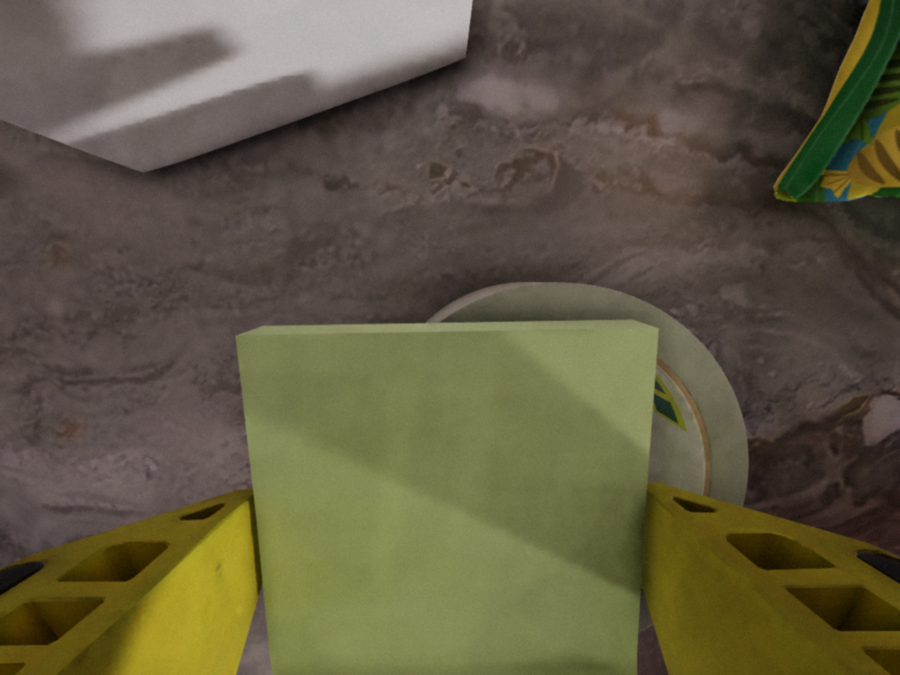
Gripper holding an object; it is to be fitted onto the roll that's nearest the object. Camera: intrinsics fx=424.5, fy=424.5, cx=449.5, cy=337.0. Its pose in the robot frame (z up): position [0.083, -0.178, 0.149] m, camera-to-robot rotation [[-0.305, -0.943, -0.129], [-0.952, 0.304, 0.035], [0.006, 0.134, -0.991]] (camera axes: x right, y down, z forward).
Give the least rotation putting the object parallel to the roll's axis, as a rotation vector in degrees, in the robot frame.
[2, 3, 0]
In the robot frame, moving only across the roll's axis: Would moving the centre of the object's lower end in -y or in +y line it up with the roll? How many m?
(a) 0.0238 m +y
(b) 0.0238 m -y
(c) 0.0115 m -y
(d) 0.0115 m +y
b
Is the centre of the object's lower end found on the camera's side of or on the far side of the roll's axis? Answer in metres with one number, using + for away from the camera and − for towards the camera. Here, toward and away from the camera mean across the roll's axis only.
-0.0111
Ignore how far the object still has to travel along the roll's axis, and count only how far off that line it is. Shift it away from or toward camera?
Away
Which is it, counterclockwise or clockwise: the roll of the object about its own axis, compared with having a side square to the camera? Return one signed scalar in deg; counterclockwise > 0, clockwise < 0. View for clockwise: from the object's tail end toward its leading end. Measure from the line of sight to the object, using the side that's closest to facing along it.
1.4
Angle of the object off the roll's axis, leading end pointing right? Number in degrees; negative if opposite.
1.4
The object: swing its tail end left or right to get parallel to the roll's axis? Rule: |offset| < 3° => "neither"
neither
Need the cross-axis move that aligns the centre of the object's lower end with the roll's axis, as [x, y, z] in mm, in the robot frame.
[-11.9, -23.8, 0.0]
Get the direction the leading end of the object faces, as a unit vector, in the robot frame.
[0.05, -0.03, -1.00]
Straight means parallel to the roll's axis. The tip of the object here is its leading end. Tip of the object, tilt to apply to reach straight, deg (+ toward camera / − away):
-2.7°
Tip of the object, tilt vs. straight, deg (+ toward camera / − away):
2.7°
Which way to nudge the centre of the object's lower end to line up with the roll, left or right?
Right
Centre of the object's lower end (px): (450, 490)
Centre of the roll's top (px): (554, 480)
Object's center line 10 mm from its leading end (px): (450, 517)
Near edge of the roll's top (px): (502, 289)
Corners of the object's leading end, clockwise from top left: (261, 325), (633, 319), (613, 633), (293, 637)
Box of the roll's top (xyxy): [358, 282, 750, 654]
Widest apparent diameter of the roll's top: 394 px
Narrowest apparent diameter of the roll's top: 368 px
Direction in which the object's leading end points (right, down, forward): [0.00, -0.19, 0.98]
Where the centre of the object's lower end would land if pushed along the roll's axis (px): (449, 465)
